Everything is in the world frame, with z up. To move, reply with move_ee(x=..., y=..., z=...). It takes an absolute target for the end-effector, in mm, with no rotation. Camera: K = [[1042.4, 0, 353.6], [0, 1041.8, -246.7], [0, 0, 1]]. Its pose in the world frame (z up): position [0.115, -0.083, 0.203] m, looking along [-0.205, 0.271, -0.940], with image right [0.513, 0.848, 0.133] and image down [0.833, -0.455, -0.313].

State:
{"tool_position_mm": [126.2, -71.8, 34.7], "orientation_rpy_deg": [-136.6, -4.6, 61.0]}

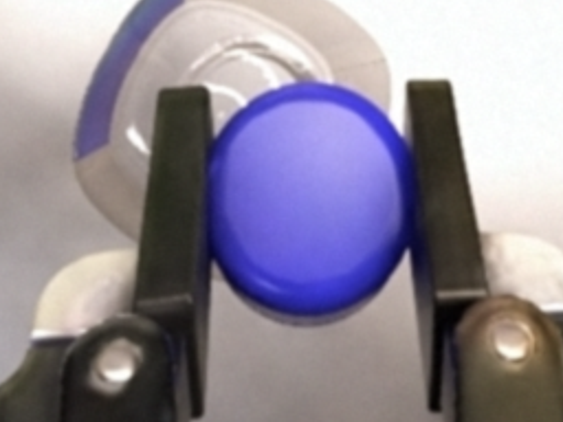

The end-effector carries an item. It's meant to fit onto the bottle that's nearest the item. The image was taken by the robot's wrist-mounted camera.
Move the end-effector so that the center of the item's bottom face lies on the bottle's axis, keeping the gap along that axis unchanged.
move_ee(x=110.0, y=-71.2, z=34.7)
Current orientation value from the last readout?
[-136.6, -4.6, 61.0]
